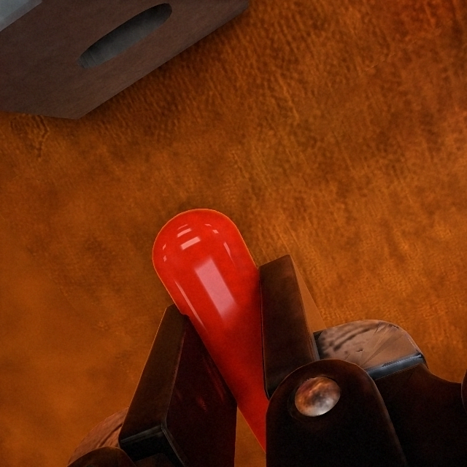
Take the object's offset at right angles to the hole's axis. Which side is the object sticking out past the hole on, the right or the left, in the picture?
left
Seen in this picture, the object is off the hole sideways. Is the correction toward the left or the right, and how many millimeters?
Toward the right, 8.8 mm
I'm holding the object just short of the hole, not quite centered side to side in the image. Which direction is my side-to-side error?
Leftward.
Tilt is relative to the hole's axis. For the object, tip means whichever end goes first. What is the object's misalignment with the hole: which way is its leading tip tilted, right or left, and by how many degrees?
Right, 4 degrees
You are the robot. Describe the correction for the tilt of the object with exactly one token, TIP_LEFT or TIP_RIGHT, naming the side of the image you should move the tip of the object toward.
TIP_LEFT
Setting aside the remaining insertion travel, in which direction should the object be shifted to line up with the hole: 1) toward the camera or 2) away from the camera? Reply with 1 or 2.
1
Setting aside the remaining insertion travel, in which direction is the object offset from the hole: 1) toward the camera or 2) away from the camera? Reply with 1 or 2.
2
